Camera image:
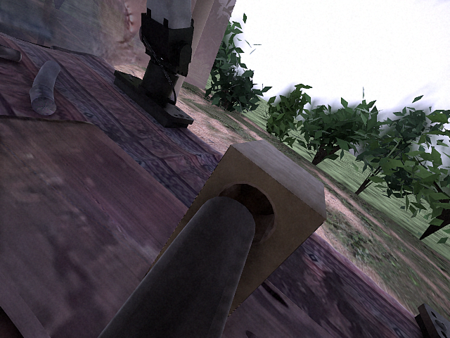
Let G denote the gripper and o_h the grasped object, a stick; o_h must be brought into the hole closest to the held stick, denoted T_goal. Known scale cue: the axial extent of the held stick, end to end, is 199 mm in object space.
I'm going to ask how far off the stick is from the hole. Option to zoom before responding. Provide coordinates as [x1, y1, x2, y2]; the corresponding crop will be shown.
[70, 78, 330, 338]
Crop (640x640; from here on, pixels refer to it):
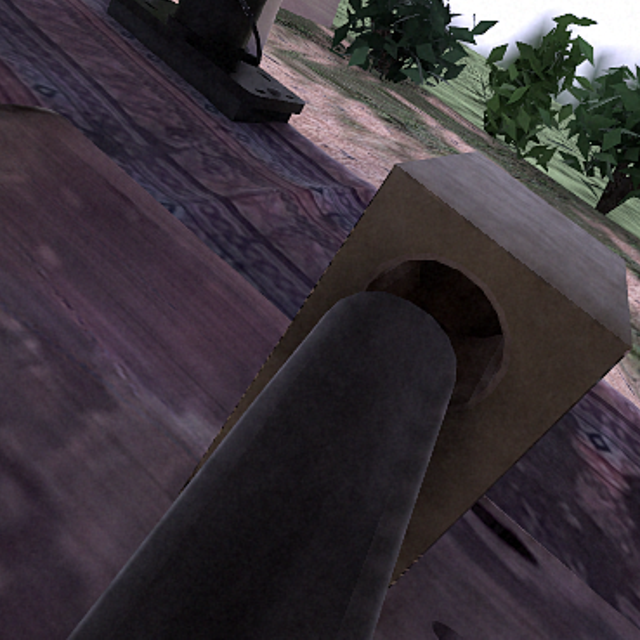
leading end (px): (384, 355)
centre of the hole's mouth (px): (426, 334)
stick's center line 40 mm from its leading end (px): (252, 605)
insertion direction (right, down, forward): [0.39, -0.16, 0.90]
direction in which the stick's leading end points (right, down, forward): [0.31, -0.37, 0.88]
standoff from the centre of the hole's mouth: 0.005 m
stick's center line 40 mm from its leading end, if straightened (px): (213, 523)
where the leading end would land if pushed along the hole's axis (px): (396, 343)
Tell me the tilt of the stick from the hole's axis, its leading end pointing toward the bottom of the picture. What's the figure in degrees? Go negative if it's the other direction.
-12
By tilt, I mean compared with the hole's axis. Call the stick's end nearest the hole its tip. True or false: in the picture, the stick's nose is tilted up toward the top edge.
True
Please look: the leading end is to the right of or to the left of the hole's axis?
left
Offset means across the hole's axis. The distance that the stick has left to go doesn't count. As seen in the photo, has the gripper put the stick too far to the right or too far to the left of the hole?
It has put it too far to the left.
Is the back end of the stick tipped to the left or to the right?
right
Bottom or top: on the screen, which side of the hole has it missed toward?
bottom
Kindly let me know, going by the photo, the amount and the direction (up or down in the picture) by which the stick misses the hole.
Down, 2 mm
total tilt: 13 degrees
